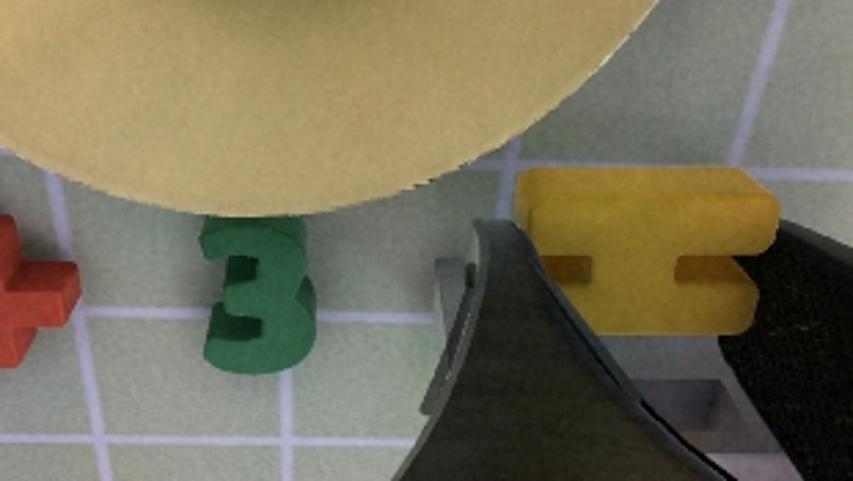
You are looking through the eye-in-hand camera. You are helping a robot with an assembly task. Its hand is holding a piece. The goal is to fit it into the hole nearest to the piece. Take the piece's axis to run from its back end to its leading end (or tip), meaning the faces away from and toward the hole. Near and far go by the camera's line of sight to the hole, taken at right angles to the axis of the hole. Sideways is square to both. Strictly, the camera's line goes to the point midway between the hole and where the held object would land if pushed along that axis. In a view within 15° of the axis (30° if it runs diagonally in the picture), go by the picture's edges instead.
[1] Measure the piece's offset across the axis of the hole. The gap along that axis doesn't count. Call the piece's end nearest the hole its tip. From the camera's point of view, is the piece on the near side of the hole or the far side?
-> The near side.
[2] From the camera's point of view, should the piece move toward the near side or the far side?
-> Toward the far side.
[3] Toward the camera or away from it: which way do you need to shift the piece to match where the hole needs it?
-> Away
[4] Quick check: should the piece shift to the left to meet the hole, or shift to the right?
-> It should shift to the right.
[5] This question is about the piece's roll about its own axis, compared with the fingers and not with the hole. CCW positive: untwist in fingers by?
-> +3°
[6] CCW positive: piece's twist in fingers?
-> -3°
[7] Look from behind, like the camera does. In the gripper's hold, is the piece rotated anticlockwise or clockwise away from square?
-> It's rotated clockwise by 3 degrees.
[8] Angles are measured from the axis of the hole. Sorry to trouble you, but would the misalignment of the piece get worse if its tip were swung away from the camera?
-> No
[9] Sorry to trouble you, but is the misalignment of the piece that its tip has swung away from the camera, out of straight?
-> No
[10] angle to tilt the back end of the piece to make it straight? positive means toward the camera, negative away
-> +3°
